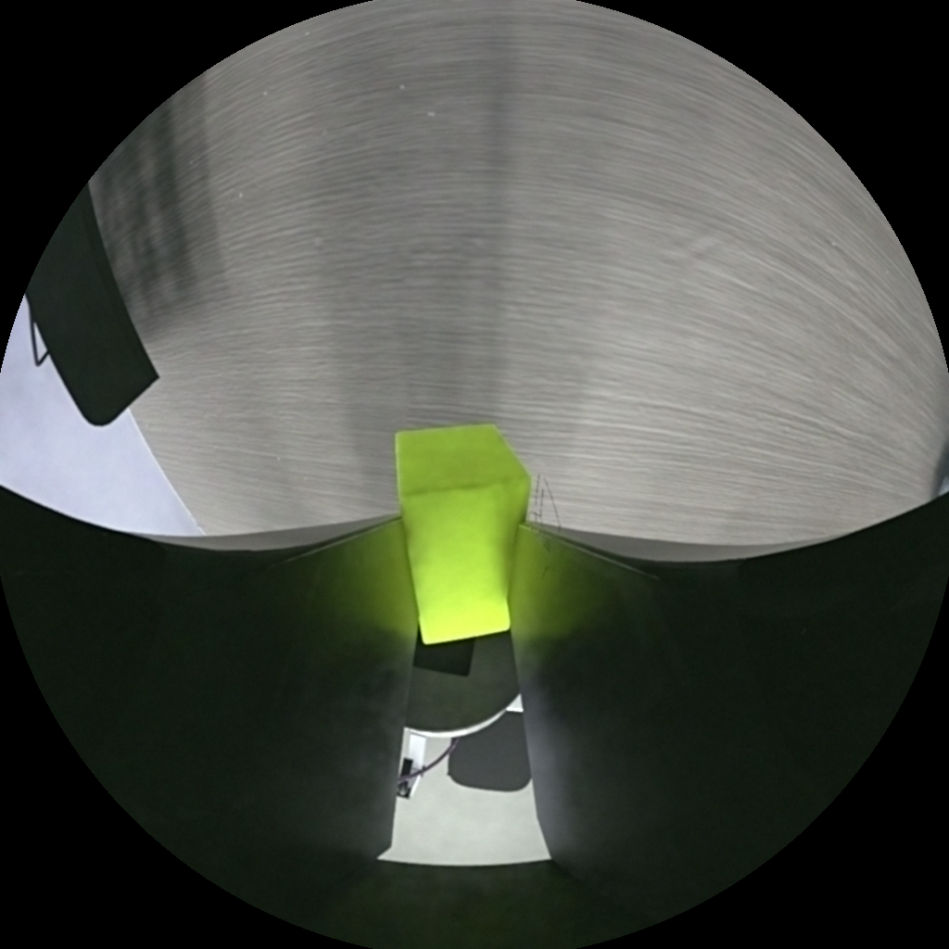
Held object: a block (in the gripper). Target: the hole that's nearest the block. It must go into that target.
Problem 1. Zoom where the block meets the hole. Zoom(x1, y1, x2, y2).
zoom(280, 370, 630, 720)
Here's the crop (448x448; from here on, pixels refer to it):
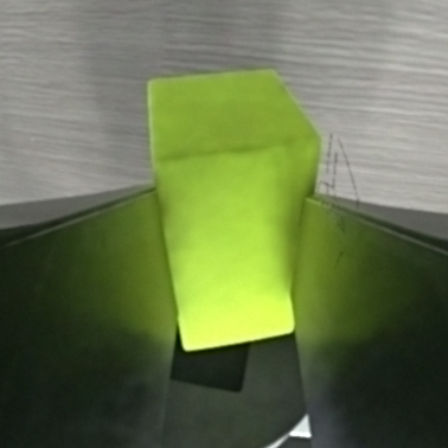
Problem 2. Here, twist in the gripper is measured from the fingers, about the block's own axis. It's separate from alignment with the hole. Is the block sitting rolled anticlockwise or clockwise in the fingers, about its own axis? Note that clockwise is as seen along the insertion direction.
Anticlockwise
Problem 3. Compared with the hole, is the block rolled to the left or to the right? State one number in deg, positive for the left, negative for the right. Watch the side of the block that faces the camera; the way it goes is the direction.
-22
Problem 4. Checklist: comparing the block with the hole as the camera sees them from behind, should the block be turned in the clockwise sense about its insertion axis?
Yes
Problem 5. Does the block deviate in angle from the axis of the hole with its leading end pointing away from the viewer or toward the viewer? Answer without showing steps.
Toward
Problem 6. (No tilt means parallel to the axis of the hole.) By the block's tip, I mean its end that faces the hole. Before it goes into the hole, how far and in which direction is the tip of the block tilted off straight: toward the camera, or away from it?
11° toward the camera
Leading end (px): (228,297)
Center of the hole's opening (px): (199,333)
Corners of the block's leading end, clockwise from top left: (171,264), (264,251), (294,332), (184,352)
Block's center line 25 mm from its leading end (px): (226,221)
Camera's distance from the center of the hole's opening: 12.6 cm
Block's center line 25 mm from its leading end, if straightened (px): (226,240)
